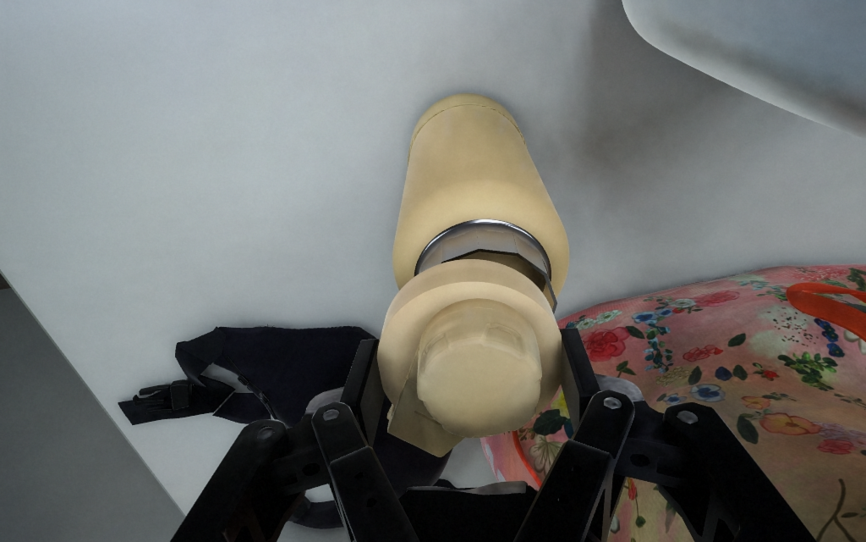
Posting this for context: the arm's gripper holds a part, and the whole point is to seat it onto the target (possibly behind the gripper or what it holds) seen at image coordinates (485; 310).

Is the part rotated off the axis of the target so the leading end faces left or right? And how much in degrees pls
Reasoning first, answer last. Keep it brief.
Leading end at (468, 337)
30 mm back along its center line: (471, 384)
If it were straight, that would be at (471, 391)
The difference has a component of 0.2 px left
At about 2.86 px/mm, that's 0.2 / 2.86 = 0.1 mm
Its back end leans asin(0.1 / 30) = 0° that way
Final answer: 0°
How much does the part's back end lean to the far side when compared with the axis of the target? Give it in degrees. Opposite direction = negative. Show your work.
Leading end at (468, 337)
30 mm back along its center line: (471, 384)
If it were straight, that would be at (471, 391)
The difference has a component of 6.8 px to the near side
At about 2.09 px/mm, that's 6.8 / 2.09 = 3.3 mm
Its back end leans asin(3.3 / 30) = 6° that way, so its leading end points to the far side
Final answer: -6
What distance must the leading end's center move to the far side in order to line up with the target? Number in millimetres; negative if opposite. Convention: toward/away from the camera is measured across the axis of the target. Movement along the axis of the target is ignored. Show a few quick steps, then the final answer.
Leading end at (468, 337), target at (485, 310)
Gap along the axis ≈ 22.1 mm
Pushed straight on, it lands at (466, 305)
Its miss has a component of 6.5 px to the near side
Scale that way ≈ 1.83 px/mm
Offset = 6.5 / 1.83 = 3.6 mm
Final answer: 3.6
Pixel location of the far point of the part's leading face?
(475, 405)
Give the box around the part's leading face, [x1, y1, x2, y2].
[383, 258, 554, 405]
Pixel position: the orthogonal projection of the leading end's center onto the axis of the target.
(489, 342)
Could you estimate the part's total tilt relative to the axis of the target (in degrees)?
6°
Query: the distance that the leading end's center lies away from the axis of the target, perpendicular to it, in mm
8.8 mm
